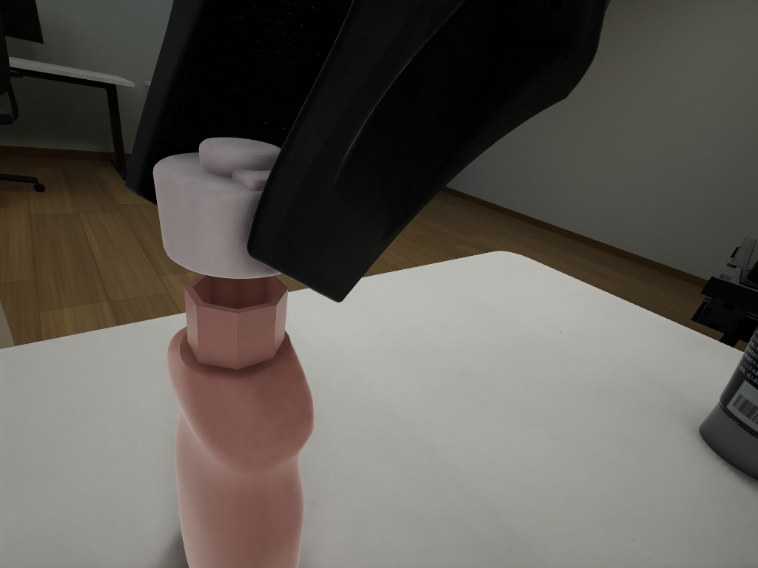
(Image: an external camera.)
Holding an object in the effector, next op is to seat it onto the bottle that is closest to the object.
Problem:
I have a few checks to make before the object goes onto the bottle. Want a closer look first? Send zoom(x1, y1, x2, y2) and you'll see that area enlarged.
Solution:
zoom(60, 50, 430, 420)
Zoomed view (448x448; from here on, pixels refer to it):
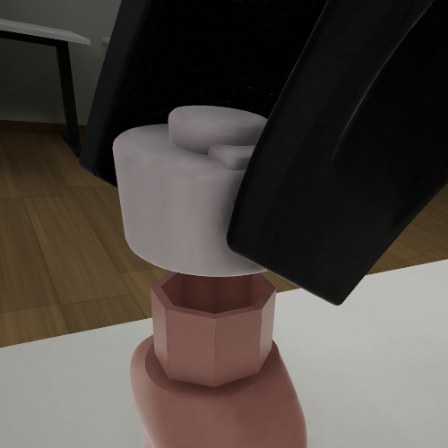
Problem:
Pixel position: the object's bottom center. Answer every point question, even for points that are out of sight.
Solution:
(222, 239)
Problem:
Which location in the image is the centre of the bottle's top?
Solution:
(215, 286)
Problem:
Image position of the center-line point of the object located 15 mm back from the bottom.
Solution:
(219, 139)
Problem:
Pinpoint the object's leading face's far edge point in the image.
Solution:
(222, 208)
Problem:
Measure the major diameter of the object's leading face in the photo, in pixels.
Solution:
179 px
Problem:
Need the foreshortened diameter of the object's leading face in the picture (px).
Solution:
72 px
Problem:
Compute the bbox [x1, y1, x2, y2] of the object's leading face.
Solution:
[126, 208, 305, 280]
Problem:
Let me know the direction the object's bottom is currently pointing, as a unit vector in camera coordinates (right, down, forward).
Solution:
[-0.16, 0.86, 0.48]
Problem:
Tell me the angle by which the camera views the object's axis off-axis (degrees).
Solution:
65°
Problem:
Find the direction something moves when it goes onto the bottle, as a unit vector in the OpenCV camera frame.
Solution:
[-0.19, 0.88, 0.44]
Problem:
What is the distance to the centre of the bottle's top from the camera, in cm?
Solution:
8.0 cm
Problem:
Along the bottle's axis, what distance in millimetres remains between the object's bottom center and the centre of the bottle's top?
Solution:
11.1 mm
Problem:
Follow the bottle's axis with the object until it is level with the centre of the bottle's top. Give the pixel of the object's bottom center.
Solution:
(220, 301)
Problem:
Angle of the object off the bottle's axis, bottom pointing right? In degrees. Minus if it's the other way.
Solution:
+2
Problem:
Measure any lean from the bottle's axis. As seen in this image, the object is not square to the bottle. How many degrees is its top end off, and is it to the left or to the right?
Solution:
2 degrees, to the left
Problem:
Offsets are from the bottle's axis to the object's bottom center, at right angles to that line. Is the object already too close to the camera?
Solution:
Yes
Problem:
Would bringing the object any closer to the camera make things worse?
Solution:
Yes
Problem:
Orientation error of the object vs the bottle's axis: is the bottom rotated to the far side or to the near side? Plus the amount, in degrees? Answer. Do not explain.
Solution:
Far side, 2°
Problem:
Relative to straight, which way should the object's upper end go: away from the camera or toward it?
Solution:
Its upper end should go away from the camera.
